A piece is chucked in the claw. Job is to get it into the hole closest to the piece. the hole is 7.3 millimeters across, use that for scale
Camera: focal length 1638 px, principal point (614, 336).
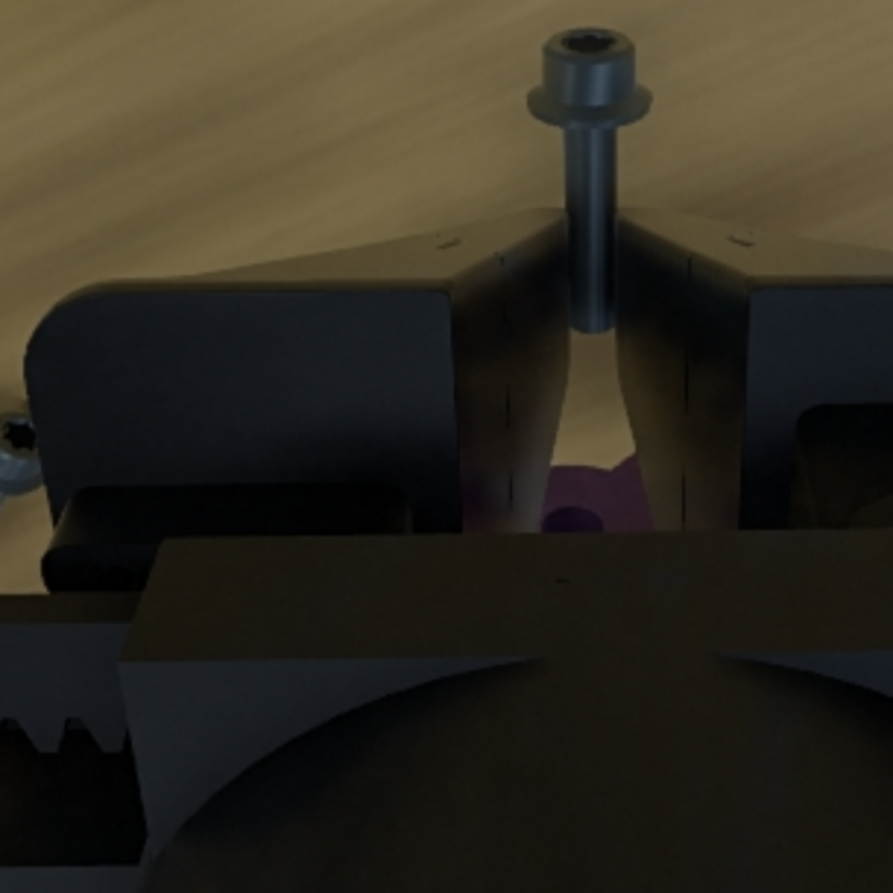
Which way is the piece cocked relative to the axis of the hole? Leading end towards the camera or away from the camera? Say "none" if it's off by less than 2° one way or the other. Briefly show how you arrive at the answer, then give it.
Leading end at (592, 322)
30 mm back along its center line: (589, 69)
If it were straight, that would be at (600, 83)
The difference has a component of 15.7 px away from the camera
At about 4.65 px/mm, that's 15.7 / 4.65 = 3.4 mm
Its rear end leans asin(3.4 / 30) = 7° that way, so its leading end points towards the camera
So: Towards

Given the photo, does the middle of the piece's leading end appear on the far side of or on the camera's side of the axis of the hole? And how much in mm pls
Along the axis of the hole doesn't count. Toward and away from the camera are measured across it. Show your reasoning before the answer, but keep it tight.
Leading end at (592, 322), hole at (572, 527)
Gap along the axis ≈ 25.1 mm
Pushed straight in, it lands at (587, 488)
Its miss has a component of 40.0 px away from the camera
Scale that way ≈ 5.73 px/mm
Offset = 40.0 / 5.73 = 7.0 mm
So: Far side, 7.0 mm

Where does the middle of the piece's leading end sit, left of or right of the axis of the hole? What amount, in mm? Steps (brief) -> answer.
Leading end at (592, 322), hole at (572, 527)
Gap along the axis ≈ 25.1 mm
Pushed straight in, it lands at (587, 488)
Its miss has a component of 13.4 px right
Scale that way ≈ 8.36 px/mm
Offset = 13.4 / 8.36 = 1.6 mm
So: Right, 1.6 mm

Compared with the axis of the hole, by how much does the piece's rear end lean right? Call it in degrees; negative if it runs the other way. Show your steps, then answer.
Leading end at (592, 322)
30 mm back along its center line: (589, 69)
If it were straight, that would be at (600, 83)
The difference has a component of 11.9 px left
At about 9.8 px/mm, that's 11.9 / 9.8 = 1.2 mm
Its rear end leans asin(1.2 / 30) = 2° that way, so its leading end points right
So: -2
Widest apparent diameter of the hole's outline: 63 px
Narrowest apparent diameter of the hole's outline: 43 px
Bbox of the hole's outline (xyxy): [541, 506, 603, 549]
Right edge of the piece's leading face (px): (616, 321)
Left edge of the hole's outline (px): (541, 526)
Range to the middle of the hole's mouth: 19.5 cm
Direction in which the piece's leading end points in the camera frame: [0.01, 0.86, 0.51]
